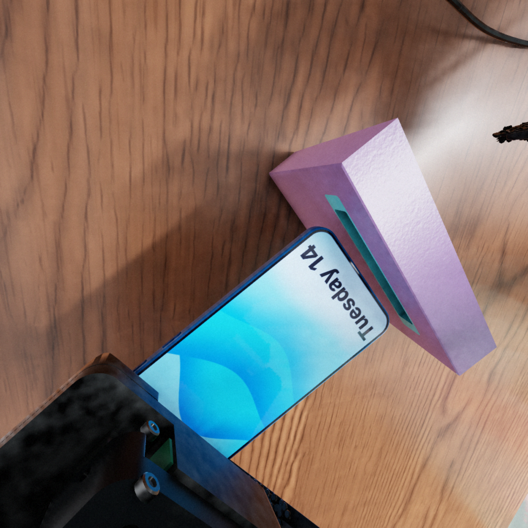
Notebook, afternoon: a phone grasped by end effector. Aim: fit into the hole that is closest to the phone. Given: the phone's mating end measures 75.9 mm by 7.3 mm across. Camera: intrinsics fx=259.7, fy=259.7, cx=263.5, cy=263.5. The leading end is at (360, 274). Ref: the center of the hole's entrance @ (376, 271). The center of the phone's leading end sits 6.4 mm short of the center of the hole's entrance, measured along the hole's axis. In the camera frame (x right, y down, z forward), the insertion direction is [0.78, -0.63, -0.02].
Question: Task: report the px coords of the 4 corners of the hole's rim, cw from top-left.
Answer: (333, 209), (345, 211), (413, 325), (399, 315)
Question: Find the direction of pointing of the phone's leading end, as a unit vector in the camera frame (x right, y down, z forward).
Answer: [0.78, -0.63, 0.01]
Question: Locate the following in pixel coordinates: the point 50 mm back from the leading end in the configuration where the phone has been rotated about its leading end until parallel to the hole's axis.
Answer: (288, 331)
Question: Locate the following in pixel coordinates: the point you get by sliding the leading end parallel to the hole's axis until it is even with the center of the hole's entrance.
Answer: (369, 266)
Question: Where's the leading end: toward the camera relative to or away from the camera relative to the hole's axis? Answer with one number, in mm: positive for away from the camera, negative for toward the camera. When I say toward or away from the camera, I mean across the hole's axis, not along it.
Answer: 4.1
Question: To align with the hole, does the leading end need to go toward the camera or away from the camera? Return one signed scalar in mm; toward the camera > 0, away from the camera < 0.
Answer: 4.1
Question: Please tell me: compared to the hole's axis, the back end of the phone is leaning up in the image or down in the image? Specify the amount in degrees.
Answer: Down, 1 degree
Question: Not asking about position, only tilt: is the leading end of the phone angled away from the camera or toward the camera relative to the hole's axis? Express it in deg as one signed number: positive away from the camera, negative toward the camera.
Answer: 2
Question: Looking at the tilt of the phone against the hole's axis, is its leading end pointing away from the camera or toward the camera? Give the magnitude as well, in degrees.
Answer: Away, 2 degrees
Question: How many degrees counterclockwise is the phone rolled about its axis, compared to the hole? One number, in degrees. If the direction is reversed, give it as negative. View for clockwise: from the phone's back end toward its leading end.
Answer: 5
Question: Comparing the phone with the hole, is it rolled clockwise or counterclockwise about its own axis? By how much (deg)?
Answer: Counterclockwise, 5 degrees
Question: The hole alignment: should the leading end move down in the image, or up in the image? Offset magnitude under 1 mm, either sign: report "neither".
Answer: Down
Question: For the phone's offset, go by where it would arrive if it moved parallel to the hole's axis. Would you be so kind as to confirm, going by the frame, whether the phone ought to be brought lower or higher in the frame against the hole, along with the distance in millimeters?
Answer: Lower, 3.9 mm
